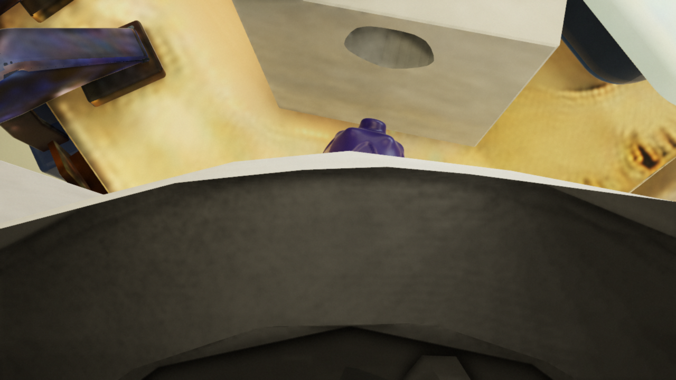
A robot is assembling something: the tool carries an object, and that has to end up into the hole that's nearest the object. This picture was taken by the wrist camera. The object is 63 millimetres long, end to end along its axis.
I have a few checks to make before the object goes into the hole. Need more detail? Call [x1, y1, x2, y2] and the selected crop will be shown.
[280, 0, 500, 220]
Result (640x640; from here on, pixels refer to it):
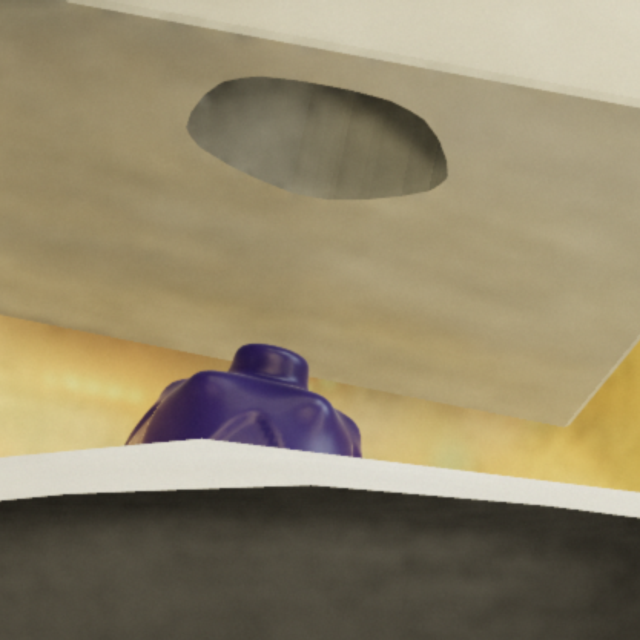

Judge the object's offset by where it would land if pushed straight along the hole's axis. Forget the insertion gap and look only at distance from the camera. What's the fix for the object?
Move it away from the camera.

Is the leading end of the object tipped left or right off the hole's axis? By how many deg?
Right, 1°

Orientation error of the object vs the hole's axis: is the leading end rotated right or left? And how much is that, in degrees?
Right, 1°

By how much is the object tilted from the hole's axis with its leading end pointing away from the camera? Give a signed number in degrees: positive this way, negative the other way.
-6

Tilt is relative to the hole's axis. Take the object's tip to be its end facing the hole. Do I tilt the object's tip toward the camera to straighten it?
No.

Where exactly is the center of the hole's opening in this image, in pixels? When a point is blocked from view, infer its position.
(317, 143)

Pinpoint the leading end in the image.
(275, 347)

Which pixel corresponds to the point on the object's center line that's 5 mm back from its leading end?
(263, 399)

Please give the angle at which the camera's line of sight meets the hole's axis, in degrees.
66°

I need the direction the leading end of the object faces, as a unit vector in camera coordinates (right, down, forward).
[0.23, -0.97, 0.05]

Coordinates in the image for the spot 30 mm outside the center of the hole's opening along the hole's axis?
(253, 438)

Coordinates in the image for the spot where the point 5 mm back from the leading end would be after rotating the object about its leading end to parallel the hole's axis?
(264, 398)
